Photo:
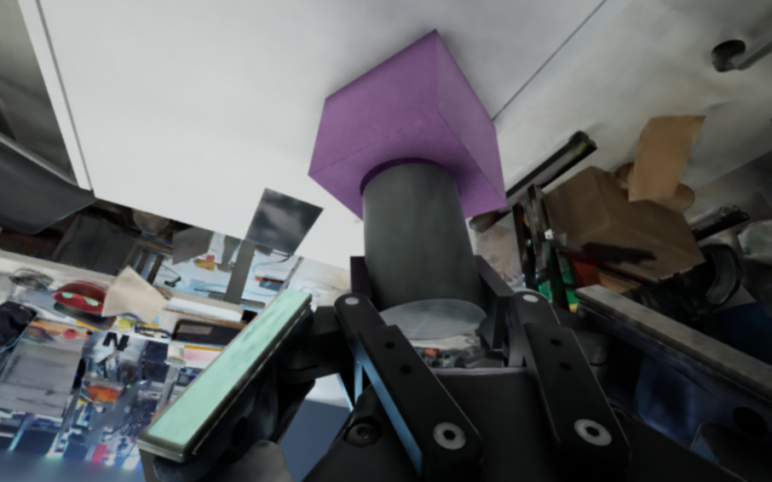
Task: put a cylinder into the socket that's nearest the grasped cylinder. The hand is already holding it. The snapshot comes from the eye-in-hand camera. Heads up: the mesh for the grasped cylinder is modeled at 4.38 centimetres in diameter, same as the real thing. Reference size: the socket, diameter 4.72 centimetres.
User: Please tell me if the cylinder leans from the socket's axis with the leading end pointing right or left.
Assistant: left
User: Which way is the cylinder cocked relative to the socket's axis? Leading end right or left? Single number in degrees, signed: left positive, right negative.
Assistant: 7
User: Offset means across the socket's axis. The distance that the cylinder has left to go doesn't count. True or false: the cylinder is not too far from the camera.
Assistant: True
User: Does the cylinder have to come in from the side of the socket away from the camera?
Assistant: No
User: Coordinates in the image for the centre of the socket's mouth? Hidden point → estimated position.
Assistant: (409, 192)
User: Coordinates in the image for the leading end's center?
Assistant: (409, 194)
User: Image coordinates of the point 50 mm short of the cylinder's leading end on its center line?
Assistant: (422, 292)
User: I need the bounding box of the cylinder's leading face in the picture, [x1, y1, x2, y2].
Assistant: [362, 161, 456, 221]
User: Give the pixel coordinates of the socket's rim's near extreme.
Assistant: (410, 157)
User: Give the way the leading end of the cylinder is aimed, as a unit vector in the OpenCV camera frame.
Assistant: [-0.01, -0.81, 0.58]
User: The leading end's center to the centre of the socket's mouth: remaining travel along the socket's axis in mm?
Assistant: 3.4 mm
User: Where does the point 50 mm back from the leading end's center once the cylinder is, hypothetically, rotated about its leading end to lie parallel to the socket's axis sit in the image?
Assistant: (406, 292)
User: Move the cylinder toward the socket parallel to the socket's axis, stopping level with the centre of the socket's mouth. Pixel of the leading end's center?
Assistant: (409, 188)
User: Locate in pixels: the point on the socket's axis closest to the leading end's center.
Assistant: (409, 197)
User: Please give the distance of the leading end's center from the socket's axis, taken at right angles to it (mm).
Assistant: 2.8 mm
